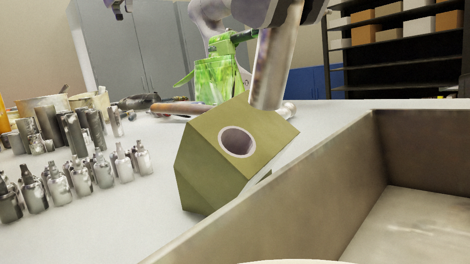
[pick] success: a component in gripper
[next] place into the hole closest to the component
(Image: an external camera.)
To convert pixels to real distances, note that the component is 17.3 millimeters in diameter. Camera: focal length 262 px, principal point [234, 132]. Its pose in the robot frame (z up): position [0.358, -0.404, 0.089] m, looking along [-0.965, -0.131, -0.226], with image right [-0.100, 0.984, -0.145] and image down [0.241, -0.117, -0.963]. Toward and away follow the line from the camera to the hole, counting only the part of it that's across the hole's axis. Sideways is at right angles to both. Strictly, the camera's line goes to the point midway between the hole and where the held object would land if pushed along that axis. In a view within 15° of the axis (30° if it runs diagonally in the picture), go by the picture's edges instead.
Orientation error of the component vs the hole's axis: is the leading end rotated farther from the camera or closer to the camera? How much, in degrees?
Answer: Closer, 13°
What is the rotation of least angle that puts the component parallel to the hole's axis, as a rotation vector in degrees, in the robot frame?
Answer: [-15, 16, -1]
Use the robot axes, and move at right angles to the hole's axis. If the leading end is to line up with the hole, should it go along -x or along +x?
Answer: +x
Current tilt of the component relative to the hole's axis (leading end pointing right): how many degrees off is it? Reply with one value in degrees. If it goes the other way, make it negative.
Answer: 18
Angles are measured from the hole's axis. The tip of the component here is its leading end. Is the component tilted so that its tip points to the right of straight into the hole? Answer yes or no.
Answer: yes
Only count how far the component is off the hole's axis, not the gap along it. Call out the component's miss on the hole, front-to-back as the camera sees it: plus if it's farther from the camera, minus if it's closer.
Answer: +7.7 mm
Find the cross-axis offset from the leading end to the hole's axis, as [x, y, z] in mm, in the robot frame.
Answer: [6.5, -5.0, -1.0]
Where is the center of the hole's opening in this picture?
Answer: [237, 141]
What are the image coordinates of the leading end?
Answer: [264, 104]
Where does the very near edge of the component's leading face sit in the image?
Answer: [259, 110]
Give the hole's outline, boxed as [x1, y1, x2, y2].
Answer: [220, 128, 253, 155]
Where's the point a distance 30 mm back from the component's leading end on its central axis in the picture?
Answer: [275, 44]
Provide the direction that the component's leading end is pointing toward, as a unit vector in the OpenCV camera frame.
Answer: [-0.12, 0.87, 0.49]
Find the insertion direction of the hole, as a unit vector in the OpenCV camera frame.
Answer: [-0.33, 0.63, 0.70]
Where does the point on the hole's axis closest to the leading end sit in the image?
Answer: [254, 109]
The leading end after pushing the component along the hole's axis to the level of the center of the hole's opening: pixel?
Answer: [246, 135]
